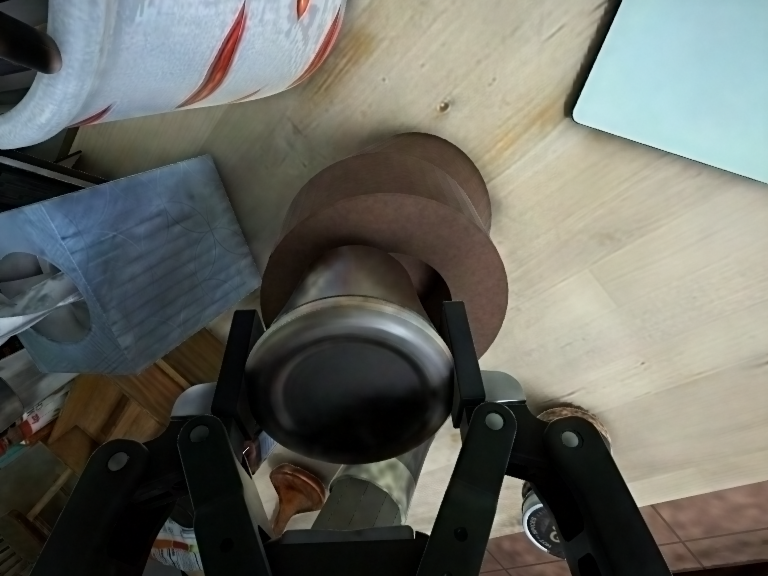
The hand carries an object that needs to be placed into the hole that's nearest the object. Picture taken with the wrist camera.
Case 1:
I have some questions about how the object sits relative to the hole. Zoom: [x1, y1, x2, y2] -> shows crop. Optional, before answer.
[200, 50, 610, 460]
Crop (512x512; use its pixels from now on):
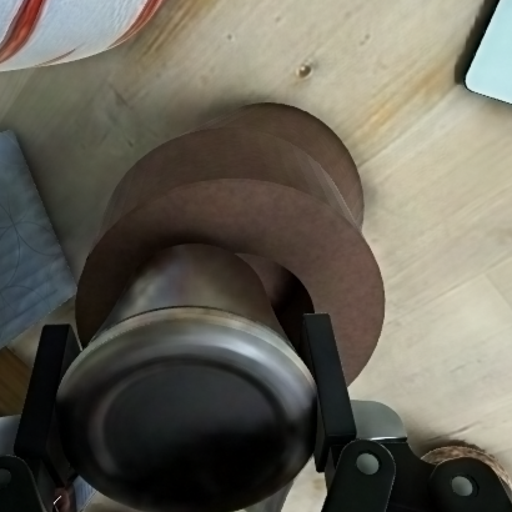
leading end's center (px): x=195, y=307
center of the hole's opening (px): x=231, y=326
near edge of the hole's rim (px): x=231, y=252
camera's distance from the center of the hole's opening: 20.6 cm
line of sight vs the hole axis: 36°
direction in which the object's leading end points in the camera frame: [-0.03, -0.50, 0.87]
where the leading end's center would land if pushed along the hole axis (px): x=195, y=288

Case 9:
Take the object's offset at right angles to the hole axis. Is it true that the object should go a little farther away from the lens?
Yes

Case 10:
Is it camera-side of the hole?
Yes.

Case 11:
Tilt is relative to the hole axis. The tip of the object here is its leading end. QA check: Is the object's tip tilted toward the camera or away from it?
The tip is tilted 3° away from the camera.

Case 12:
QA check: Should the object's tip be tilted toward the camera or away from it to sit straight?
The tip should be tilted 3° toward the camera.
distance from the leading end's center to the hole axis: 21.1 mm
